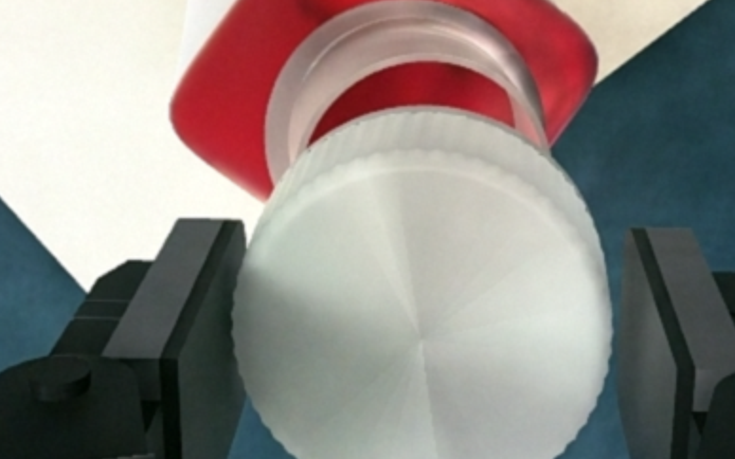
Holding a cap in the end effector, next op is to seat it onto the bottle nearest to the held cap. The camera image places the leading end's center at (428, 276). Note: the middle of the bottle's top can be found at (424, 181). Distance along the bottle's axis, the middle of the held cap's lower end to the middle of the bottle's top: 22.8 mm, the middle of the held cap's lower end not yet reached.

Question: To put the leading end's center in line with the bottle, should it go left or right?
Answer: Right
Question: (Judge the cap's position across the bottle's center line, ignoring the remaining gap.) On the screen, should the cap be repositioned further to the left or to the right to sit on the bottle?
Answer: It should be repositioned further to the right.
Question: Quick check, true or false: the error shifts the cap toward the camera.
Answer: False
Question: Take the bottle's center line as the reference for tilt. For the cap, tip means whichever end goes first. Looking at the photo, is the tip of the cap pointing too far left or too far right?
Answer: It's pointing too far right.
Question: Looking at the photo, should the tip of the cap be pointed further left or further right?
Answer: It should be pointed further left.
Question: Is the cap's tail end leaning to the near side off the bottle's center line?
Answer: Yes
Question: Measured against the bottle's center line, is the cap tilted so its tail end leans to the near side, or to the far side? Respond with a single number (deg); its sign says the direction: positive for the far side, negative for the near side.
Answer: -5
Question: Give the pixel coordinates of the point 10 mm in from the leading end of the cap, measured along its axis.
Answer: (425, 308)
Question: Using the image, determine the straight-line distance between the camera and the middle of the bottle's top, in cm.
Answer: 18.5 cm
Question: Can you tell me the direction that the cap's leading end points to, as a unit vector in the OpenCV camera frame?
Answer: [0.01, -0.28, 0.96]
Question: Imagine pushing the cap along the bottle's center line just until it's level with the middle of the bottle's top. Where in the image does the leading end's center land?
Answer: (404, 210)
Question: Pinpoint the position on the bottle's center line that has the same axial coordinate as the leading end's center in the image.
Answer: (450, 244)
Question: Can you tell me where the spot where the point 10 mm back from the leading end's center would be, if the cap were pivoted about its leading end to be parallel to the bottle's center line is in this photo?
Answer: (440, 310)
